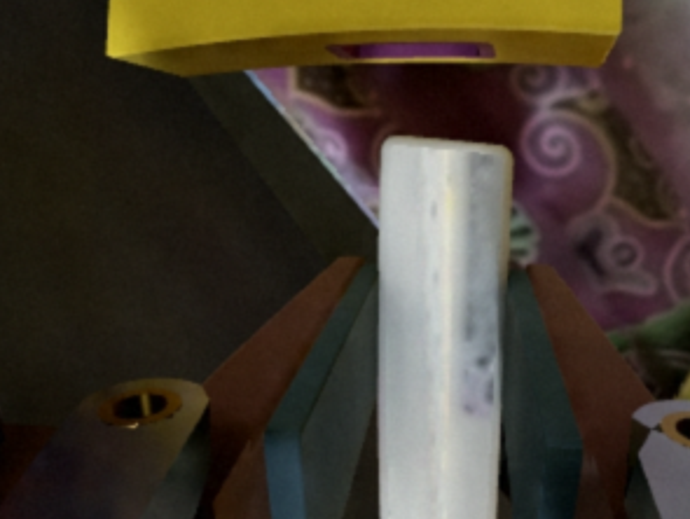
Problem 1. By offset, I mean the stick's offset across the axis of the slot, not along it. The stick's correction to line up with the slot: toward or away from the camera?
Away
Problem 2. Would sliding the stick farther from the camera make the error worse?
No
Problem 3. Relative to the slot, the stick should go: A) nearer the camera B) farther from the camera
B
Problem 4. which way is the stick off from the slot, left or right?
right
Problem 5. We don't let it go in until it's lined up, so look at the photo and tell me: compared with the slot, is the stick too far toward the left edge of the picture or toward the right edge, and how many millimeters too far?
Toward the right edge, 5.7 mm
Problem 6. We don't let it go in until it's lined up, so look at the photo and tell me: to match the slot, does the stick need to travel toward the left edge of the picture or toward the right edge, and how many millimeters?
Toward the left edge, 5.7 mm
